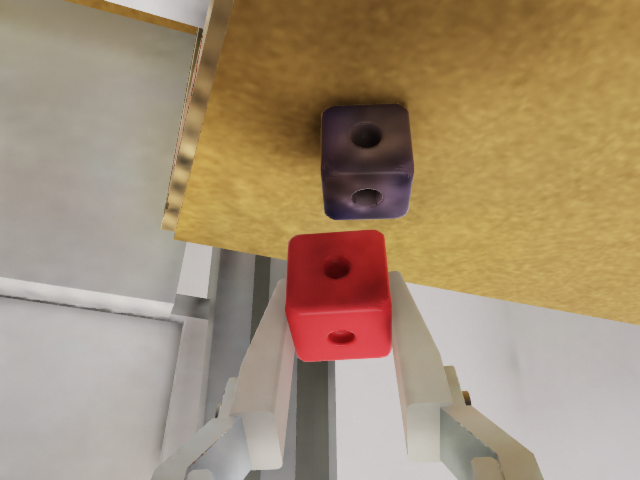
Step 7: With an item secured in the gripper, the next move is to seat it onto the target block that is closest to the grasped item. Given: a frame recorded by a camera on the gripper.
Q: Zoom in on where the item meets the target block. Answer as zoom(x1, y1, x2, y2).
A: zoom(220, 90, 490, 360)
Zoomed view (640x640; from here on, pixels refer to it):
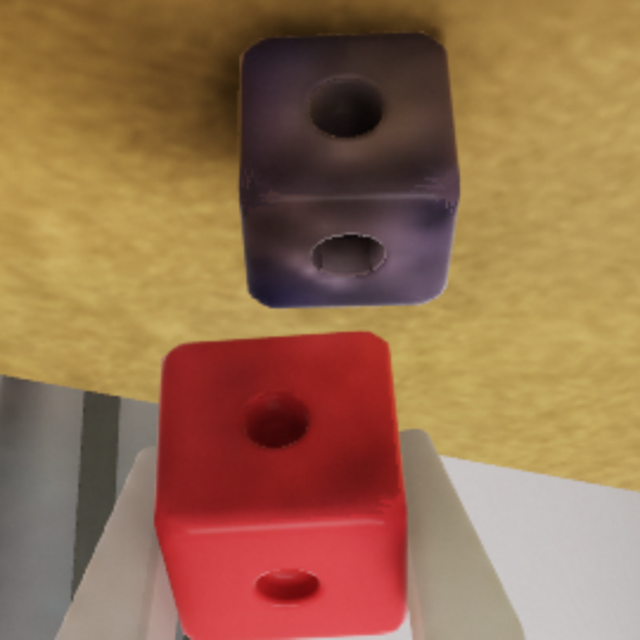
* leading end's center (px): [281, 399]
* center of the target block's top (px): [348, 258]
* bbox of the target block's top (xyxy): [242, 192, 459, 314]
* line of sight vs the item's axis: 51°
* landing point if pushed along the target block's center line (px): [279, 265]
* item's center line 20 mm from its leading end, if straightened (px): [283, 520]
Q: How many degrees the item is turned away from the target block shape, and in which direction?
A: 2° counterclockwise
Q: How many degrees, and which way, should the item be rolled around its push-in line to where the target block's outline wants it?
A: 2° clockwise.
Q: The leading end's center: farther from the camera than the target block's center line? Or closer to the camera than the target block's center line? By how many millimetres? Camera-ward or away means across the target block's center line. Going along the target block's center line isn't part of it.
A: 1 mm farther
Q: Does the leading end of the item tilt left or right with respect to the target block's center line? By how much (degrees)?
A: 1° left
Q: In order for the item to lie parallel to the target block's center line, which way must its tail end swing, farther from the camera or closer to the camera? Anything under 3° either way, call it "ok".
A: farther
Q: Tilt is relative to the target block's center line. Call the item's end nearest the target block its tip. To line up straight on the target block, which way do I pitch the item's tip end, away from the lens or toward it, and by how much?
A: Toward the lens, 10°
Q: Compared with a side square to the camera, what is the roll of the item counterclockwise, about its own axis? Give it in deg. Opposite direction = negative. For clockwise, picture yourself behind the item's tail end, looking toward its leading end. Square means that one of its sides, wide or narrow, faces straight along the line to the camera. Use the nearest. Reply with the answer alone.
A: 3
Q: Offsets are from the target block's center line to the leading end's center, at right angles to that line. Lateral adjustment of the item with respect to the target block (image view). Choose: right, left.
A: Right
